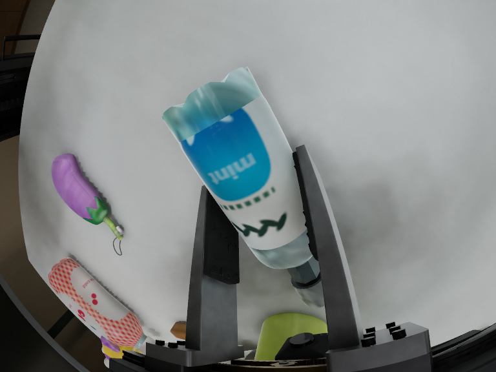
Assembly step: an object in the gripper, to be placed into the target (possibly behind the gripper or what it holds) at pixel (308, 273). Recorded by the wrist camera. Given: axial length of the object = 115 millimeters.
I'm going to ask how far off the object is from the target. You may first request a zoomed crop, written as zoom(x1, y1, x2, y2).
zoom(230, 160, 390, 320)
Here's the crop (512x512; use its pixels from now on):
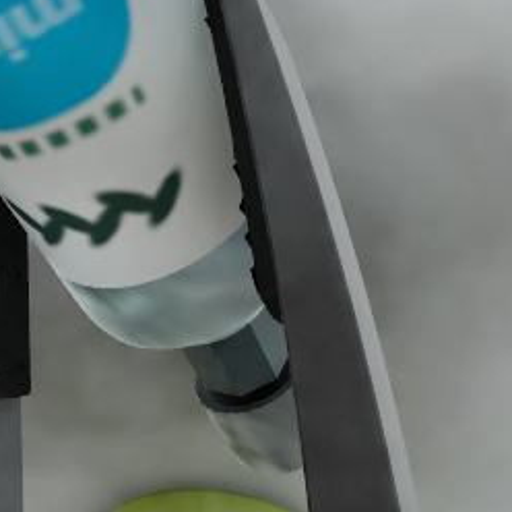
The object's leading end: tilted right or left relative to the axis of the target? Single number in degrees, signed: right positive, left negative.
0
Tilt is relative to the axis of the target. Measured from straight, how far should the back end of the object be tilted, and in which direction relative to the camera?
8°, away from the camera
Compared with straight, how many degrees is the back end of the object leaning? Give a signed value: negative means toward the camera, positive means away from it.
-8°
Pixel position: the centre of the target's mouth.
[251, 365]
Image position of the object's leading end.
[244, 354]
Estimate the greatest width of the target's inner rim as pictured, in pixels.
107 px
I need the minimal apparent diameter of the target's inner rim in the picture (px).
67 px
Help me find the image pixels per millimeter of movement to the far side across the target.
3.2
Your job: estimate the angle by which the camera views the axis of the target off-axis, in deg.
49°
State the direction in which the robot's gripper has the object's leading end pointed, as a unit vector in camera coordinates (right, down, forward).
[0.47, 0.80, 0.38]
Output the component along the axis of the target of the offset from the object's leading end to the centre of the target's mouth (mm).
4.6 mm
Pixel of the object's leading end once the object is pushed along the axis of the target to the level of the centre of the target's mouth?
[252, 370]
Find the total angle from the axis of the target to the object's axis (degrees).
8°
